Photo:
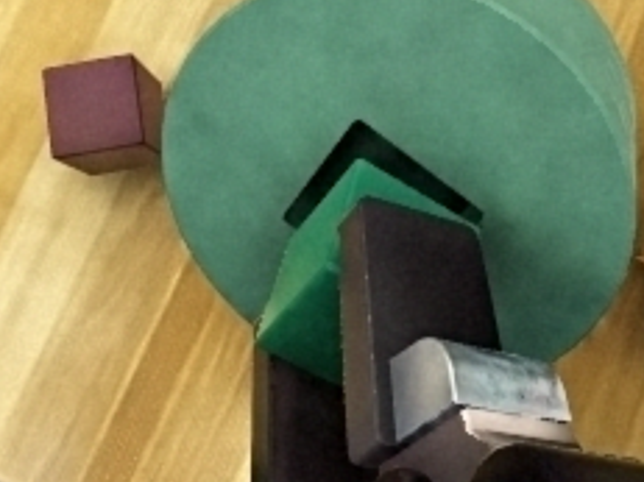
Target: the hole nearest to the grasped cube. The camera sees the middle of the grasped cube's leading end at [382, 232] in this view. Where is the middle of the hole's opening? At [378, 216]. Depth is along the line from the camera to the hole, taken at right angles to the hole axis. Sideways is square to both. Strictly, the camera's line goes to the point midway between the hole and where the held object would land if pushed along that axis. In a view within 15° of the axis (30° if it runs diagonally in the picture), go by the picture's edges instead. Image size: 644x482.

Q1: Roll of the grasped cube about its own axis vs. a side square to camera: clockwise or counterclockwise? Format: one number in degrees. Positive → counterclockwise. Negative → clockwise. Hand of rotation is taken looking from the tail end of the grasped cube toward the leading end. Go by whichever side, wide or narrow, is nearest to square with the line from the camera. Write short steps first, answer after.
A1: Across its leading end, its midline runs from [322, 198] to [440, 265]
Square to the camera, that would run from [313, 217] to [451, 247]
So it's rolled about 24° clockwise
Answer: -24
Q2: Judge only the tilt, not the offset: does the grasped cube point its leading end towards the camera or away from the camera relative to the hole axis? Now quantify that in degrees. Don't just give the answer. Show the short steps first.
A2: Leading end at [382, 232]
10 mm back along its center line: [373, 273]
If it were straight, that would be at [366, 264]
The difference has a component of 5.5 px away from the camera
At about 4.56 px/mm, that's 5.5 / 4.56 = 1.2 mm
Its tail end leans asin(1.2 / 10) = 7° that way, so its leading end points towards the camera
Answer: 7° towards
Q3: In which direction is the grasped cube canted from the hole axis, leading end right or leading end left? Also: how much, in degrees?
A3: 10° left
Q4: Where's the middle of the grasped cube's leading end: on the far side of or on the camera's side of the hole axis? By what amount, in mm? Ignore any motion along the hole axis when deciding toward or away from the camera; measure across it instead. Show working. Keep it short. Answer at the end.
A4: Leading end at [382, 232], hole at [378, 216]
Gap along the axis ≈ 7.4 mm
Pushed straight in, it lands at [393, 211]
Its miss has a component of 11.7 px towards the camera
Scale that way ≈ 4.34 px/mm
Offset = 11.7 / 4.34 = 2.7 mm
Answer: 2.7 mm to the camera's side
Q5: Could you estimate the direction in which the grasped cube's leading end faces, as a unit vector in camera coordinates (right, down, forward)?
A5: [0.17, -0.68, 0.71]
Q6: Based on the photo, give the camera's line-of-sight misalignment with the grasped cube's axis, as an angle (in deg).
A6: 45
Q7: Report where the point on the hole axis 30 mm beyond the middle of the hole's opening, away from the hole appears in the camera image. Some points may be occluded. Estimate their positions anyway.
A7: [325, 315]
